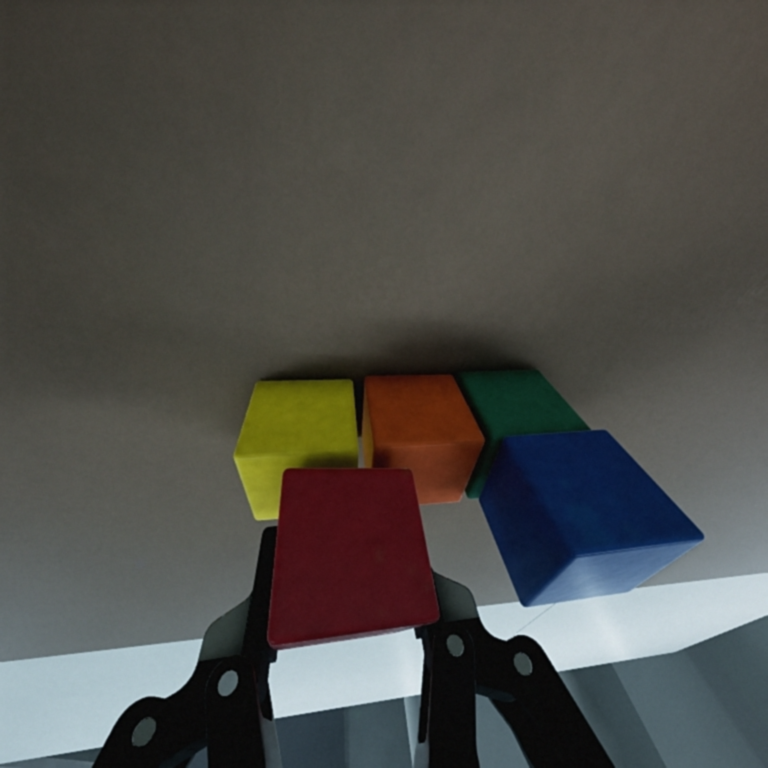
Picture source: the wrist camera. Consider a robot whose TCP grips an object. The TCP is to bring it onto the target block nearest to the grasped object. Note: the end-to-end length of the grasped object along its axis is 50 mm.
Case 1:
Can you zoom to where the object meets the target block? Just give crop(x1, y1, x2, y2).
crop(80, 350, 480, 750)
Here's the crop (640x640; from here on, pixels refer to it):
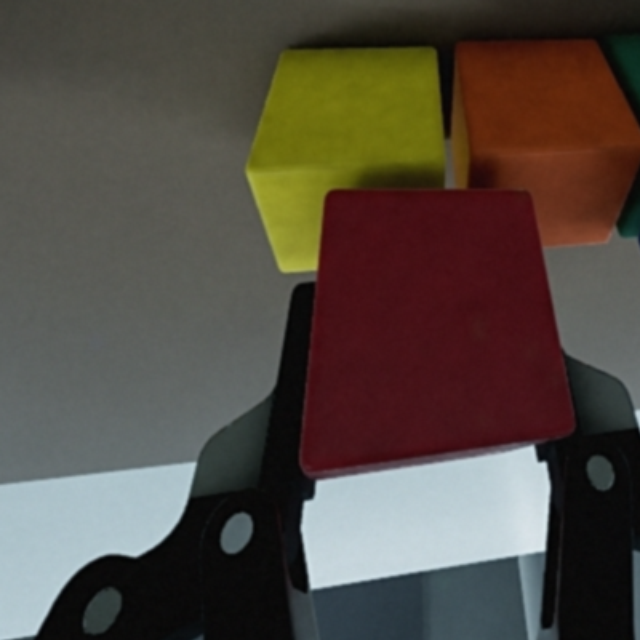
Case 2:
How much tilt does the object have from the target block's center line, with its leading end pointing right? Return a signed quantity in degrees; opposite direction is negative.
-1
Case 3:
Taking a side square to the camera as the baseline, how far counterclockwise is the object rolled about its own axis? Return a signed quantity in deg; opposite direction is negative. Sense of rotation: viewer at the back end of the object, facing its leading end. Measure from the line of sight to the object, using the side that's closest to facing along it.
-9
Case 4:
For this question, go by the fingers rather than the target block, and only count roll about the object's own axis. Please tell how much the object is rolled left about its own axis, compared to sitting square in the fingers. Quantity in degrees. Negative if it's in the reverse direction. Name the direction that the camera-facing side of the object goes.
-10
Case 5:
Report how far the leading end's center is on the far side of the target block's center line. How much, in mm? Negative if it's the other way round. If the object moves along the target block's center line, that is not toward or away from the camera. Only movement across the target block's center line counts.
-4.9
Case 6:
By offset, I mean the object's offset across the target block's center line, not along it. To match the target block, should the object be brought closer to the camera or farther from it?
Farther
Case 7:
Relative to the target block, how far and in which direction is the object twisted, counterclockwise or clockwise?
It's twisted 9° clockwise.
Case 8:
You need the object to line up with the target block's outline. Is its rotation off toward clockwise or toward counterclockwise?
It's off toward clockwise.
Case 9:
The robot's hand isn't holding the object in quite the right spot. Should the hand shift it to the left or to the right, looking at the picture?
It should shift it to the left.
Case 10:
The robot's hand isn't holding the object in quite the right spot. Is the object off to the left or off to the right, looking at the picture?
It's off to the right.
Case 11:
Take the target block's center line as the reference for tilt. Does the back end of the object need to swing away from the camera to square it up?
No
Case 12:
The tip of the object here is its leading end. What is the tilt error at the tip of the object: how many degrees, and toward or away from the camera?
11° toward the camera
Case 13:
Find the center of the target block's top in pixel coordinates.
(355, 223)
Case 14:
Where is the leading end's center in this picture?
(419, 227)
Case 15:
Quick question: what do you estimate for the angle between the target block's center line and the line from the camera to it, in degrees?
57°
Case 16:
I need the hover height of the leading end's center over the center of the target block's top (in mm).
5.3 mm
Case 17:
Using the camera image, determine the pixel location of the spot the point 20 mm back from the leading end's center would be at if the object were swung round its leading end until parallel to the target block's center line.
(421, 300)
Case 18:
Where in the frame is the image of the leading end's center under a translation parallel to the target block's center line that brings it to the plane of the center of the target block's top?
(418, 210)
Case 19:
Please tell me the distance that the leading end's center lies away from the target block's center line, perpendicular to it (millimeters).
18.1 mm
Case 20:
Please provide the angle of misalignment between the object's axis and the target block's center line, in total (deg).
11°
